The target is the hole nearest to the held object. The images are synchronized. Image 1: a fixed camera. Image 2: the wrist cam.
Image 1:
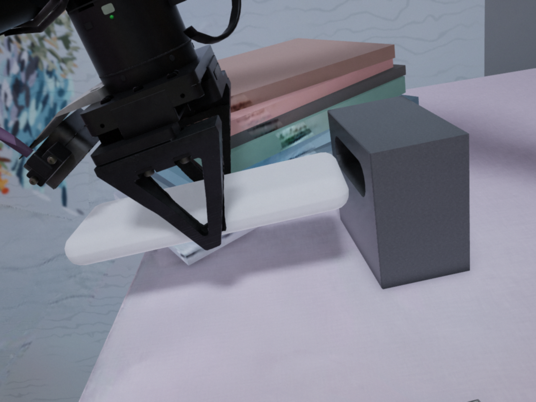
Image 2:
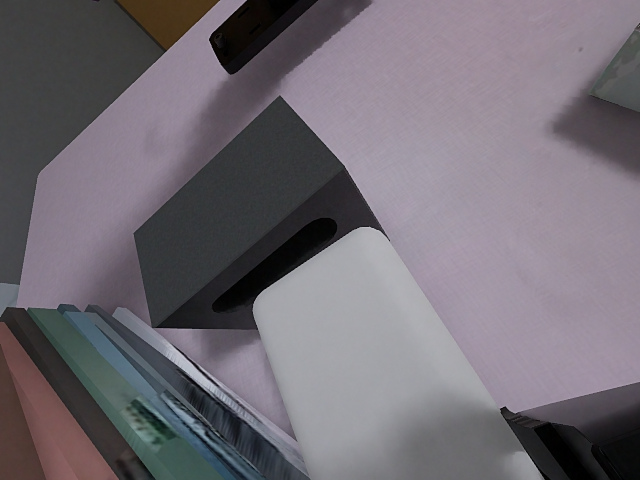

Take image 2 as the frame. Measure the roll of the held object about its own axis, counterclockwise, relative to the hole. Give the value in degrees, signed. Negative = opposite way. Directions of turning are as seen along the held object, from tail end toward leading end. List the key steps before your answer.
Across its leading end, its midline runs from [261, 294] to [362, 226]
Matched to the hole, that would run from [259, 293] to [363, 227]
So it's rolled about 3° counterclockwise
Answer: 3

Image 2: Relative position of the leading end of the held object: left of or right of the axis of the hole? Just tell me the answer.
right

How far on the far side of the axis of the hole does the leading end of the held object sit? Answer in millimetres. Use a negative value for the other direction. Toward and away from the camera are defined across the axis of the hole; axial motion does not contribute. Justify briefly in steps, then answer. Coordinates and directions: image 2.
Image 2: leading end at [309, 262], hole at [275, 269]
Image 1: leading end at [342, 175], hole at [348, 164]
Let g be the gap along the axis, d the offset away from image 2's camera, and s the offset to the right in image 2
s ≈ 15.2 mm
In image 2 it looks 4.3 mm out along the axis: 0.88 g + 0.48 d - 0.03 s = 4.3
In image 1 it looks 6.1 mm across the axis (down is positive): 0.75 d + 0.66 s = 6.1
Solving: g = 8.3 mm, d = -5.2 mm
Answer: -5.2

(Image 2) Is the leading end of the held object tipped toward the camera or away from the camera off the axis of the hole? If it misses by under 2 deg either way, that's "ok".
toward

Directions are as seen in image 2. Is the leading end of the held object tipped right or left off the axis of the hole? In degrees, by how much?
right, 5 deg

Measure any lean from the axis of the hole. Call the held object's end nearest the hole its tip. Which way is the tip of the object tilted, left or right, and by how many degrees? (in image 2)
Right, 5 degrees
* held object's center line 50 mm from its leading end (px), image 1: [267, 192]
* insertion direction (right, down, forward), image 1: [0.98, -0.20, 0.05]
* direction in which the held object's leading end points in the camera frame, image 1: [0.97, -0.22, -0.08]
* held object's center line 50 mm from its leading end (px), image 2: [363, 373]
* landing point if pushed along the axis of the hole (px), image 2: [300, 248]
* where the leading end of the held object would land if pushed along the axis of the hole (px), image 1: [355, 173]

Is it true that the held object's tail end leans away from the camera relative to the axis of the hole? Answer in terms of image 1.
yes
